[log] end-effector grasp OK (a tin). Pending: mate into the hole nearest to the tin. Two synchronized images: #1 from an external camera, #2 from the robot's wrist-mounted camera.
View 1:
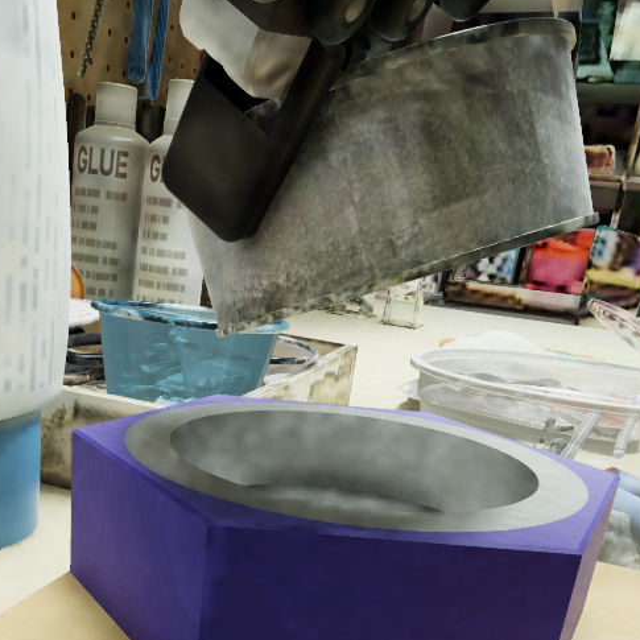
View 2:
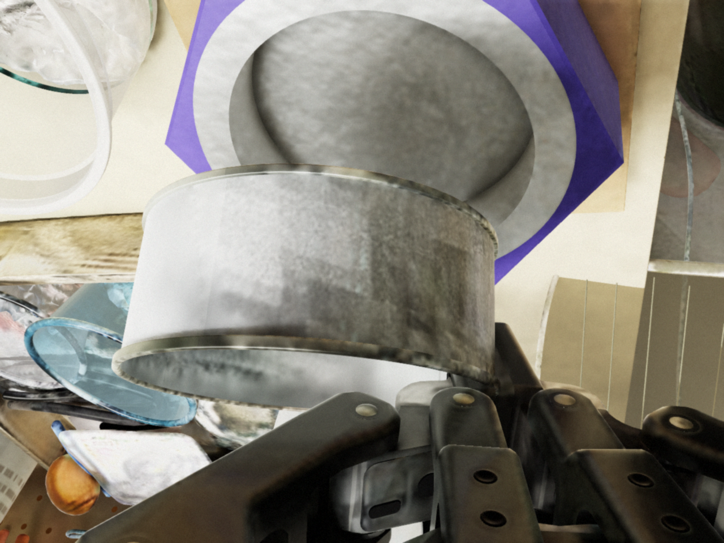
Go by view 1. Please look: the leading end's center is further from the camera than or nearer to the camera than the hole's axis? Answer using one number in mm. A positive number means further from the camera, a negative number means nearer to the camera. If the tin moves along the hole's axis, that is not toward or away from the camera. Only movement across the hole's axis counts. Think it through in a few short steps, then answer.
View 1: leading end at (397, 284), hole at (350, 451)
View 2: leading end at (322, 243), hole at (376, 154)
Let g be the gap along the axis, d the offset away from view 1's camera, and s the offset to the right in view 1
s ≈ 4.7 mm
In view 1 it looks 38.0 mm out along the axis: 0.97 g + 0.24 d = 38.0
In view 2 it looks -6.8 mm across the axis (right is positive): -0.8 d - 0.6 s = -6.8
Solving: g = 37.9 mm, d = 5.0 mm
Answer: 5.0
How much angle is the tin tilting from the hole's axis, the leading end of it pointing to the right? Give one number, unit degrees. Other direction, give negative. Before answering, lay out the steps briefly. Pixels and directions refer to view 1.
Leading end at (397, 284)
30 mm back along its center line: (365, 142)
If it were straight, that would be at (420, 134)
The difference has a component of 53.5 px to the left
At about 4.76 px/mm, that's 53.5 / 4.76 = 11.2 mm
Its tail end leans asin(11.2 / 30) = 22° that way, so its leading end points to the right
Answer: 22
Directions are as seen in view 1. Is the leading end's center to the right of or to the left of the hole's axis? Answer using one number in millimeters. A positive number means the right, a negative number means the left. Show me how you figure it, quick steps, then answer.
Leading end at (397, 284), hole at (350, 451)
Gap along the axis ≈ 37.9 mm
Pushed straight in, it lands at (371, 449)
Its miss has a component of 19.9 px to the right
Scale that way ≈ 4.22 px/mm
Offset = 19.9 / 4.22 = 4.7 mm
Answer: 4.7
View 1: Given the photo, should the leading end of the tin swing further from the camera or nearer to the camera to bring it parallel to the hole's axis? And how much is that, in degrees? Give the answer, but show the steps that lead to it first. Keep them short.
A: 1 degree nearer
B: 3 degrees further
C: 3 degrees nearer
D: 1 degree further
If it were straight, the tin would be seen about 87° from end-on
It's seen about 90° from end-on
Its tail end leans 90 - 87 = 3° further from the camera, so its leading end points nearer to the camera
Answer: B
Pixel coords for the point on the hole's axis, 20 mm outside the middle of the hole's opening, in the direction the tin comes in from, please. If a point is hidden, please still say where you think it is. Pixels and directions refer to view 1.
(363, 366)
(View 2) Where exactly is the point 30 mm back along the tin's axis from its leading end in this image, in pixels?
(311, 364)
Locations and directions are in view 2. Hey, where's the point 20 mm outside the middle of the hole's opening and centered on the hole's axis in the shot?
(362, 203)
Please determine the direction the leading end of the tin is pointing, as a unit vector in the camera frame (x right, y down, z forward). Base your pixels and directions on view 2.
[0.06, -0.94, 0.32]
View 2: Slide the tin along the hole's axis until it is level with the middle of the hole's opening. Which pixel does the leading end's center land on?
(354, 145)
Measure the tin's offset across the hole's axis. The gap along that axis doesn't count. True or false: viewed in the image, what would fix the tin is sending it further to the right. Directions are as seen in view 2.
True
